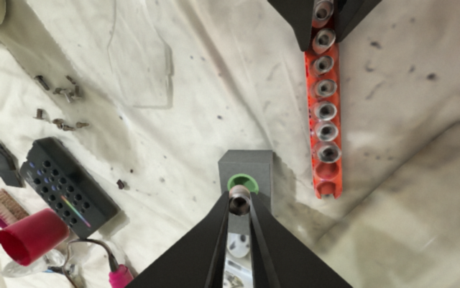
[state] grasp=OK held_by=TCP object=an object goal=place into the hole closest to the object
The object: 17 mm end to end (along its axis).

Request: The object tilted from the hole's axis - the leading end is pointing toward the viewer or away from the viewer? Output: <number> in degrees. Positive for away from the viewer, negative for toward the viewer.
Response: 17
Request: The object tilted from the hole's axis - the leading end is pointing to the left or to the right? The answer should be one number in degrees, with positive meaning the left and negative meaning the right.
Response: 8
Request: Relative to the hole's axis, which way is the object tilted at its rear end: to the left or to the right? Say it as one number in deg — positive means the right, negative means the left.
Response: 8
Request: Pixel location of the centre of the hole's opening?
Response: (242, 187)
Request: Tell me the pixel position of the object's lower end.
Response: (239, 194)
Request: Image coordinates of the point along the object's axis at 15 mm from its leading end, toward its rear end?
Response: (239, 204)
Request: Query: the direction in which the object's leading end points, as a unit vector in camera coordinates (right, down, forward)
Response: [0.04, -0.07, 1.00]
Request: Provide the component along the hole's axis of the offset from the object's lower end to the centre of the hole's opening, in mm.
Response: 9.7 mm
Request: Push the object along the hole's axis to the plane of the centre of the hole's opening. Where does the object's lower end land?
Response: (242, 187)
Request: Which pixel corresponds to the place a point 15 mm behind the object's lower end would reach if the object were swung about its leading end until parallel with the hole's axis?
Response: (233, 209)
